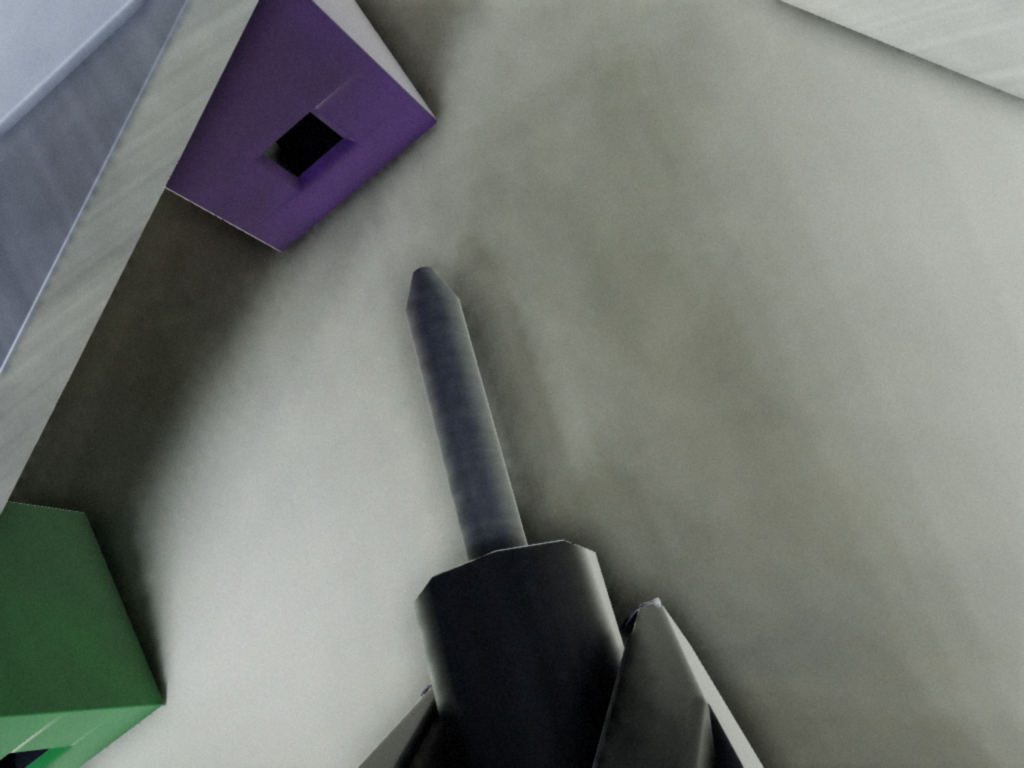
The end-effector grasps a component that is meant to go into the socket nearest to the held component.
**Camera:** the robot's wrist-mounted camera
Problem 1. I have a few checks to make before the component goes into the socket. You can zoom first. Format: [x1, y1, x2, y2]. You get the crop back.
[170, 0, 790, 620]
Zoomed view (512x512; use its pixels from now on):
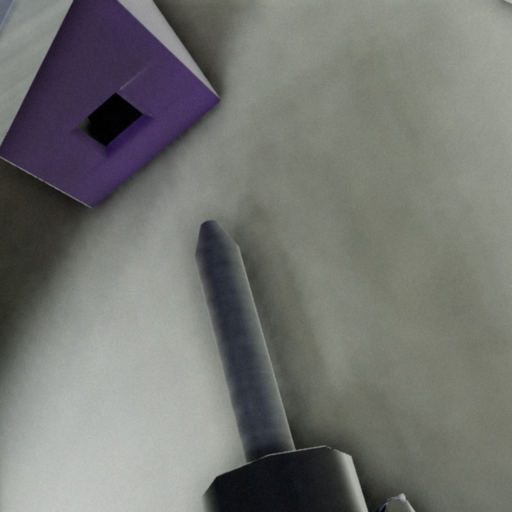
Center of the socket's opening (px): (112, 123)
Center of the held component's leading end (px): (208, 223)
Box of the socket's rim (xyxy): [76, 95, 146, 150]
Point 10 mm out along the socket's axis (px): (148, 184)
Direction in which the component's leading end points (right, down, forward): [-0.26, -0.88, 0.41]
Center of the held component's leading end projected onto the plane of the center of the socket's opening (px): (139, 111)
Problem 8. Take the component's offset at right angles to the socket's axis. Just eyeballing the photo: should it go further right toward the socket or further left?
It should go further left.
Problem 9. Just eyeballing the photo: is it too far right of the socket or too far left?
It's too far right.
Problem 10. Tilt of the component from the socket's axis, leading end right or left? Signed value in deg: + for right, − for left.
15
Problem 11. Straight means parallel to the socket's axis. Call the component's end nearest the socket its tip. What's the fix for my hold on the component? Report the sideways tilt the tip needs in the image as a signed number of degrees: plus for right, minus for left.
-15°
